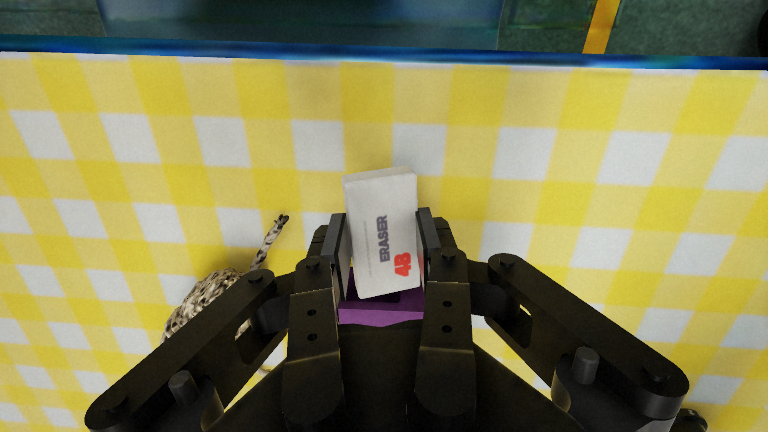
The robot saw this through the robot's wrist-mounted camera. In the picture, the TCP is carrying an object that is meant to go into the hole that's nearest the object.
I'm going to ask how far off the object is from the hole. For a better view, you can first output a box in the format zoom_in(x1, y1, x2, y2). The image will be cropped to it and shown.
zoom_in(260, 60, 500, 300)
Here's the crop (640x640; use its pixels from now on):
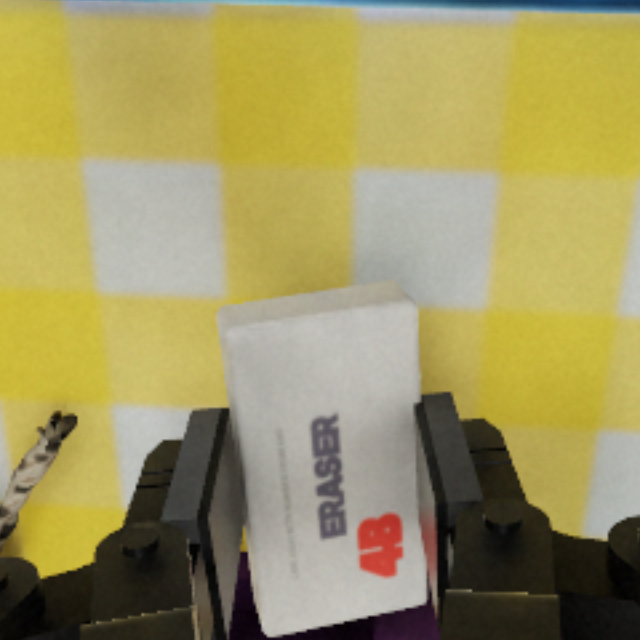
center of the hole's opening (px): (290, 611)
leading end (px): (340, 603)
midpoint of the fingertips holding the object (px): (325, 467)
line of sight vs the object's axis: 53 degrees
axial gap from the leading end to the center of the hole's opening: 5 mm
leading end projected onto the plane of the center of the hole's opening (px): (341, 618)
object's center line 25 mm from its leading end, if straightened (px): (333, 526)
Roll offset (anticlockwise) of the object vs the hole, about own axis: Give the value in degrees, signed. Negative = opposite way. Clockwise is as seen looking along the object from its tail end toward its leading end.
19
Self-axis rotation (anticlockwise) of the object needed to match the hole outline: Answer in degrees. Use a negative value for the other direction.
-19
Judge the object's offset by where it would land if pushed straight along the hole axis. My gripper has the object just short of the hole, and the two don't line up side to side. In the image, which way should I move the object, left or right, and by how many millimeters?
Left, 9 mm
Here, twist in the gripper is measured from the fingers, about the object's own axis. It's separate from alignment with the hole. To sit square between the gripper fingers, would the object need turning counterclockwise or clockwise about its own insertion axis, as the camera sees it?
Clockwise
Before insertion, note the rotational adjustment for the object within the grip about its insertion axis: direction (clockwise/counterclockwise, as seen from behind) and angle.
Clockwise, 13°
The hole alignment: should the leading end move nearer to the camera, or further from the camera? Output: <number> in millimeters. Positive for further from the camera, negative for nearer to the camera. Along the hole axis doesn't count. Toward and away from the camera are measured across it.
3
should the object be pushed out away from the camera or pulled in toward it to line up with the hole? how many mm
pushed out away from the camera, 3 mm
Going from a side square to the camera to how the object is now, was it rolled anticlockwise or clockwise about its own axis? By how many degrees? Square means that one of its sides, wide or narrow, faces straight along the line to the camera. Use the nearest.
11 degrees anticlockwise
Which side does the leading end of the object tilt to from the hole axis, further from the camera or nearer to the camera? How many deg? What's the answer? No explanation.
22 degrees nearer
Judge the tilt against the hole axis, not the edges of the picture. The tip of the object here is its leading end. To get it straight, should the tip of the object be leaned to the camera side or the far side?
Lean it 22° to the far side.
